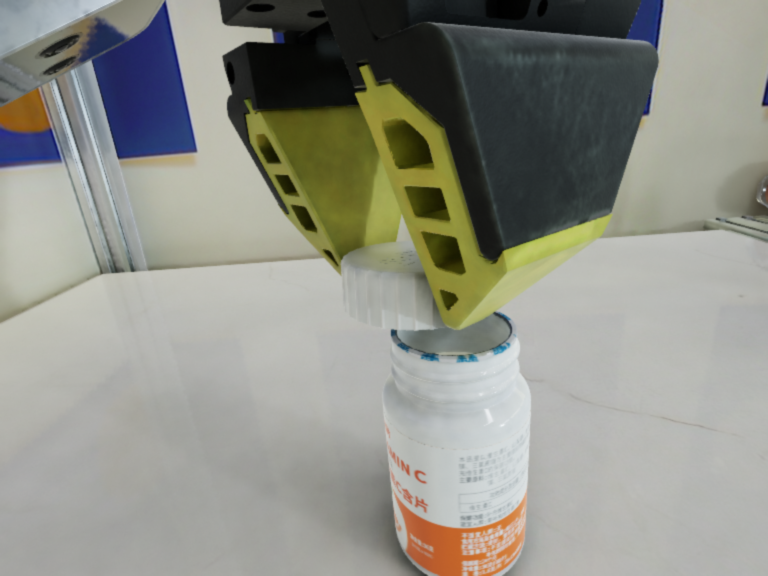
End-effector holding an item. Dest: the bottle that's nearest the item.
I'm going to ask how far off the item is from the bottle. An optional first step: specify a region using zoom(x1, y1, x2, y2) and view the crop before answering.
zoom(340, 200, 640, 500)
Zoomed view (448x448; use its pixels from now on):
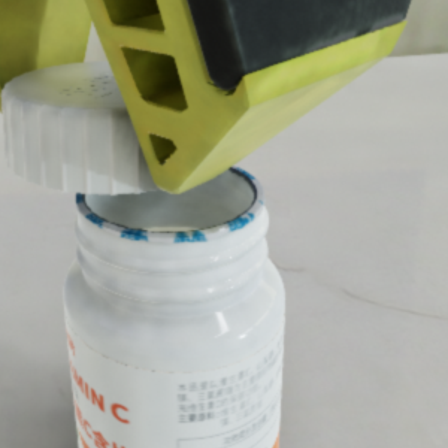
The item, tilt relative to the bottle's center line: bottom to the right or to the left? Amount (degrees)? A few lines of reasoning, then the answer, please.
Bottom at [109, 154]
10 mm back along its center line: [108, 106]
If it were straight, that would be at [106, 107]
The difference has a component of 1.9 px to the right
At about 5.06 px/mm, that's 1.9 / 5.06 = 0.4 mm
Its upper end leans asin(0.4 / 10) = 2° that way, so its bottom points to the left
Answer: 2° left
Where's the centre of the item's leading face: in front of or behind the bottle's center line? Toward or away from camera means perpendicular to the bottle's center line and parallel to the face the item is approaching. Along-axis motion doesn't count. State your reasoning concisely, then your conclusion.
Bottom at [109, 154], bottle at [167, 189]
Gap along the axis ≈ 4.2 mm
Pushed straight on, it lands at [110, 173]
Its miss has a component of 18.7 px away from the viewer
Scale that way ≈ 2.14 px/mm
Offset = 18.7 / 2.14 = 8.7 mm
Answer: behind
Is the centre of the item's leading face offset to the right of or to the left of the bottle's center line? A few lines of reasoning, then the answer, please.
Bottom at [109, 154], bottle at [167, 189]
Gap along the axis ≈ 4.2 mm
Pushed straight on, it lands at [110, 173]
Its miss has a component of 56.5 px to the left
Scale that way ≈ 5.08 px/mm
Offset = 56.5 / 5.08 = 11.1 mm
Answer: left
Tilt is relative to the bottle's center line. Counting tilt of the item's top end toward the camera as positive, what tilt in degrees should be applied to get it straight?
3°
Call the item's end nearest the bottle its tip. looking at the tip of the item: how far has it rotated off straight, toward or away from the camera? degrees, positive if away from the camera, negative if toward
-3°
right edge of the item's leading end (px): [214, 153]
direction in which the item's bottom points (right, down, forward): [0.04, 0.95, 0.30]
